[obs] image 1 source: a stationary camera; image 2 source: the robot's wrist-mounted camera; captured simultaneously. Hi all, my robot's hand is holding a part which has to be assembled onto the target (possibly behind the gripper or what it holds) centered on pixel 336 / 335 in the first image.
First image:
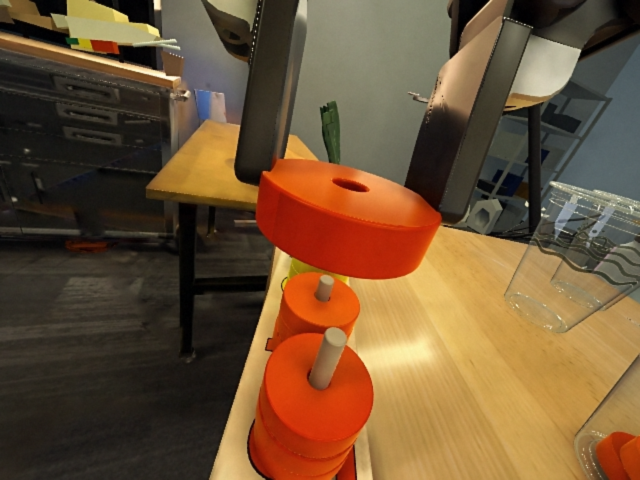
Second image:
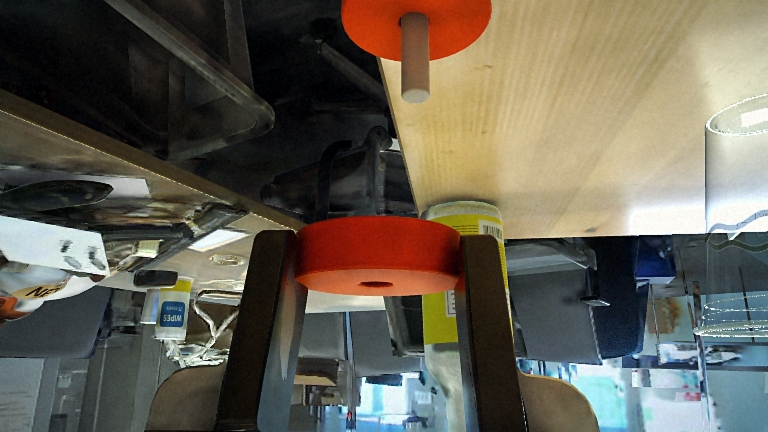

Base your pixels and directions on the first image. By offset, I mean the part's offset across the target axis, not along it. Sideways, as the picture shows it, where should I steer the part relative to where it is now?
Further right

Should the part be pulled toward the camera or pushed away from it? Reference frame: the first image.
pushed

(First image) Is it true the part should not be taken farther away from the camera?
No
